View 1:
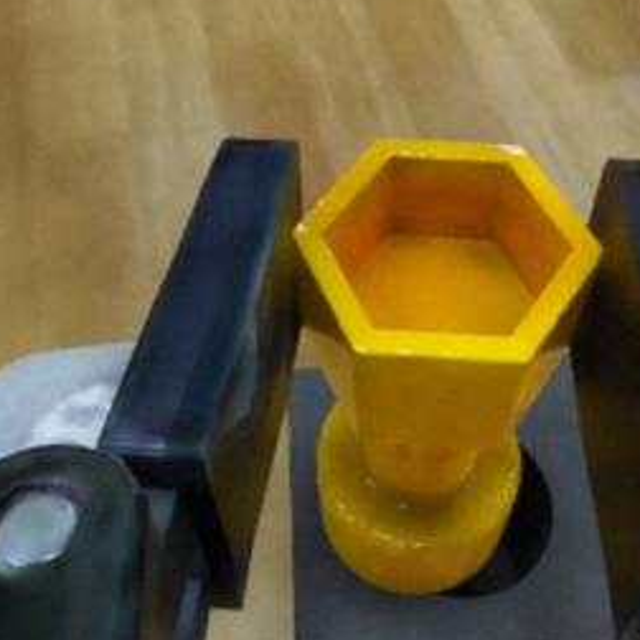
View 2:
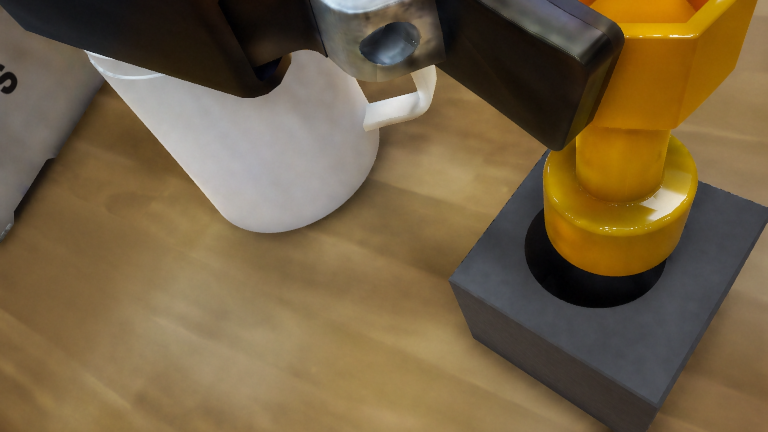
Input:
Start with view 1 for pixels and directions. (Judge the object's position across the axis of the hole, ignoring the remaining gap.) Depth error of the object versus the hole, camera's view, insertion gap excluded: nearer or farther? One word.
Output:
nearer
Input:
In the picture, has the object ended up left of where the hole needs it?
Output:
Yes
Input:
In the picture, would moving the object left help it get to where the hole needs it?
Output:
No
